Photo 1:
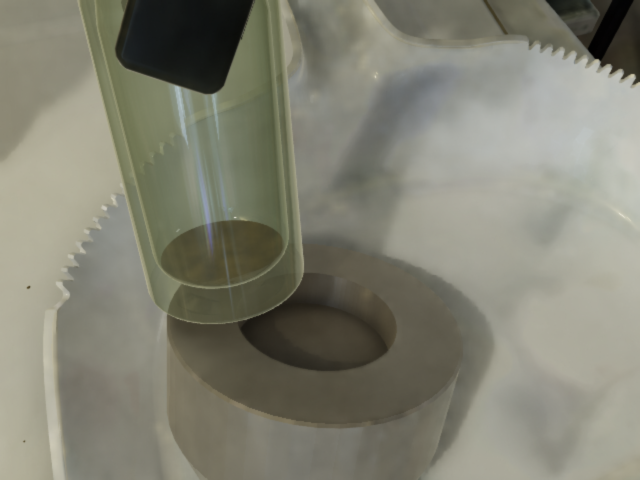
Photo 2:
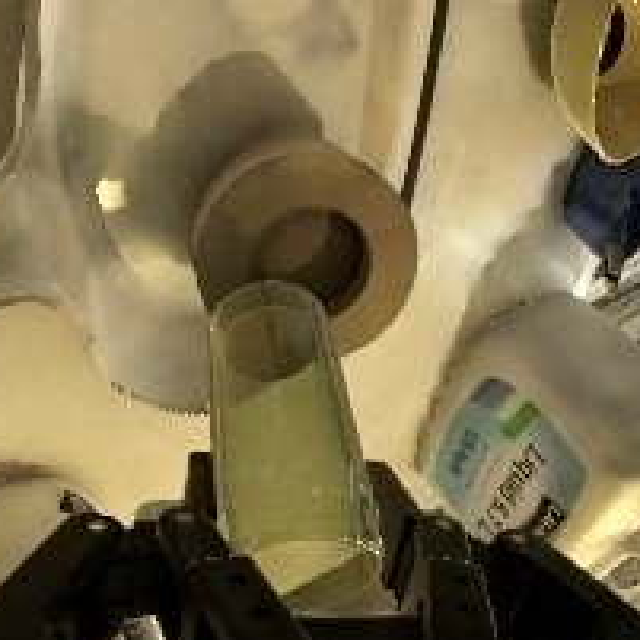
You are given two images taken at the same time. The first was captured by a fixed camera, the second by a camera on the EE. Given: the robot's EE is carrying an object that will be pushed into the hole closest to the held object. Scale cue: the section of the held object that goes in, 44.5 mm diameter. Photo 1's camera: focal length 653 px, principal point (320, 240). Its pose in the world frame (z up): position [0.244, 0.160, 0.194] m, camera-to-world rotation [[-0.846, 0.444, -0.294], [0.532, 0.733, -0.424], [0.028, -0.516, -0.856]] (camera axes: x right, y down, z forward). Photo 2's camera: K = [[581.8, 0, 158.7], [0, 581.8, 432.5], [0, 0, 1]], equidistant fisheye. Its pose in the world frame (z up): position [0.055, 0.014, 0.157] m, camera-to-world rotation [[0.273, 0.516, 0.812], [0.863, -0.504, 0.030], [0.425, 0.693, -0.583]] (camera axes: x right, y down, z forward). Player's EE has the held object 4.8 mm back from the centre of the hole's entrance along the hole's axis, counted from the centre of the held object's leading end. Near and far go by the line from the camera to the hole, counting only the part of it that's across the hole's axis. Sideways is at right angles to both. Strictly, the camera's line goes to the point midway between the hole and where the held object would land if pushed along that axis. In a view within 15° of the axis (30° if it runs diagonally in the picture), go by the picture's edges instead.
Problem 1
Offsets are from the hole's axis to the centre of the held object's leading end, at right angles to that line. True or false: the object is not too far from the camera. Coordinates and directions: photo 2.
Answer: False

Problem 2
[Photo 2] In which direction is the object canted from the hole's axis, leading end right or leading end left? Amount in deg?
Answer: Right, 5°

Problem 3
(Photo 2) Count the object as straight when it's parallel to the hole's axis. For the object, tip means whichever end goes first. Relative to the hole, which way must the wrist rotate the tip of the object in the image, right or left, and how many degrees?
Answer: Left, 5 degrees

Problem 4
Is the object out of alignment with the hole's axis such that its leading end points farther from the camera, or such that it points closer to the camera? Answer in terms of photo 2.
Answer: Closer

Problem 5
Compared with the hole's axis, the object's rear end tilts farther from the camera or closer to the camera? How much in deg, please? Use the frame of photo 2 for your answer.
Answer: Farther, 9°
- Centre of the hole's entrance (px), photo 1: (317, 316)
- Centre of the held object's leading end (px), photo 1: (227, 278)
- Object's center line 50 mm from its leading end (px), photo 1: (200, 113)
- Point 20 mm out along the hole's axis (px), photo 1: (325, 256)
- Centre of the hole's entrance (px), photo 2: (311, 266)
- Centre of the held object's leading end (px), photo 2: (268, 329)
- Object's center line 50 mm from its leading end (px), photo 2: (282, 429)
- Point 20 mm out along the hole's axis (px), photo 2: (322, 288)
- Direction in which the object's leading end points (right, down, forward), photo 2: [0.04, -0.74, 0.67]
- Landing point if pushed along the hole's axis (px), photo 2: (266, 323)
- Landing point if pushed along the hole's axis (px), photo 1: (226, 292)
